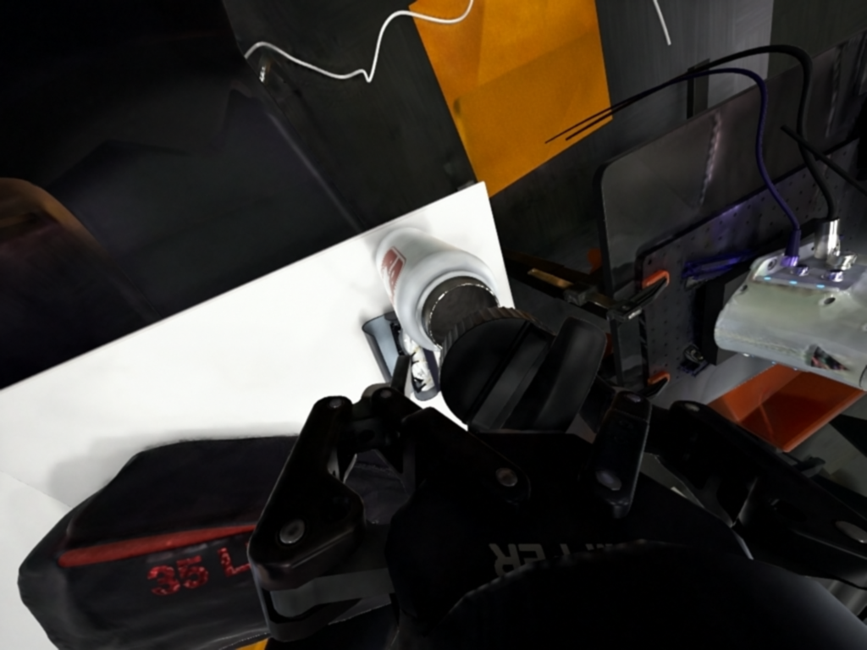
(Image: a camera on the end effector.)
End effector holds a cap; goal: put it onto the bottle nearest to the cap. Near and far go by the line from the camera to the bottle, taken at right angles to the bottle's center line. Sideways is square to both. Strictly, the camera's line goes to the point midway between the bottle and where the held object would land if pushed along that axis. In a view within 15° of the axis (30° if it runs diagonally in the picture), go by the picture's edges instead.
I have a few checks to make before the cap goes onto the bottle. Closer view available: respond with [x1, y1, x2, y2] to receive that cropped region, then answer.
[360, 180, 650, 470]
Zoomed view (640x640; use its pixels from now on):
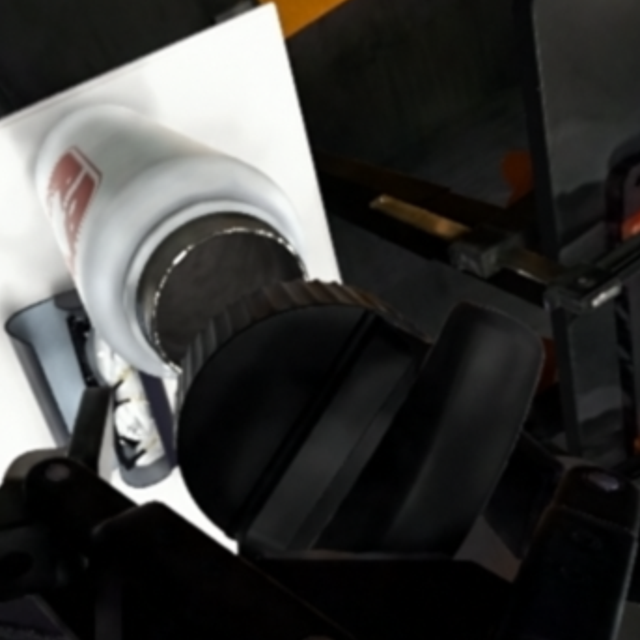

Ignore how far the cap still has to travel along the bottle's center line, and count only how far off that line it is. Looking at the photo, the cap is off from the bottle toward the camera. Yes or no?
No

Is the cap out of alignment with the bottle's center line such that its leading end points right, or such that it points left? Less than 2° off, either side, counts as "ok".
right

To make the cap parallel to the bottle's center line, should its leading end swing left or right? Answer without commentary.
left

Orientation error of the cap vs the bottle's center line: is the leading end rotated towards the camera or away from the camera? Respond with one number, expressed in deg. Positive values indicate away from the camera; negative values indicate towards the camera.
+14.6
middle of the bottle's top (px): [233, 310]
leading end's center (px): [299, 399]
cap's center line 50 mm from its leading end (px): [354, 512]
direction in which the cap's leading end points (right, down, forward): [0.00, -0.32, 0.95]
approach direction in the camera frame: [-0.27, -0.40, 0.87]
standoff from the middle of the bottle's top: 48 mm
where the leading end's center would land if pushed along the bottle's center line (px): [234, 326]
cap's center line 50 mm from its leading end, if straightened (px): [414, 527]
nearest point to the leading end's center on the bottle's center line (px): [298, 380]
